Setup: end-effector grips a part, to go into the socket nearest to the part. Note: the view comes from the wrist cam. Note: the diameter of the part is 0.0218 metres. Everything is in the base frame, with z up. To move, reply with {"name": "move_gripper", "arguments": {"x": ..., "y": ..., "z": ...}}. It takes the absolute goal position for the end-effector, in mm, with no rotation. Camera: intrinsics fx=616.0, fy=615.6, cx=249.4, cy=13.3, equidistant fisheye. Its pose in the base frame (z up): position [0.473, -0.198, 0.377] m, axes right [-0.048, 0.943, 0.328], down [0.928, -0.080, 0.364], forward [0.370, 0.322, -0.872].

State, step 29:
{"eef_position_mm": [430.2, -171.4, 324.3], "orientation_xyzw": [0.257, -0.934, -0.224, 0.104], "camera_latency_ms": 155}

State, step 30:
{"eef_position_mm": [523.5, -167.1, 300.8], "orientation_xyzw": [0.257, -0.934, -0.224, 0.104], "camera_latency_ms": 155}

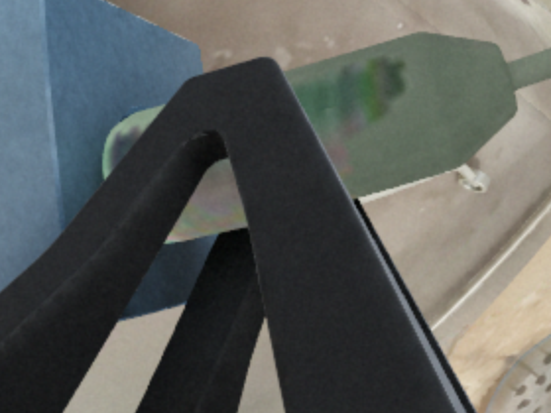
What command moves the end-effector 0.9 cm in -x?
{"name": "move_gripper", "arguments": {"x": 514.5, "y": -167.1, "z": 300.8}}
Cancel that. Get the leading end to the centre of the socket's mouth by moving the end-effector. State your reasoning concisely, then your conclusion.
Now at [523.5, -167.1, 300.8]
Move by [4.4, 4.6, -7.0]
x: 523.5 + 4.4 = 527.9
y: -167.1 + 4.6 = -162.5
z: 300.8 - 7.0 = 293.8
Answer: {"name": "move_gripper", "arguments": {"x": 527.9, "y": -162.5, "z": 293.8}}
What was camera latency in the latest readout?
155 ms
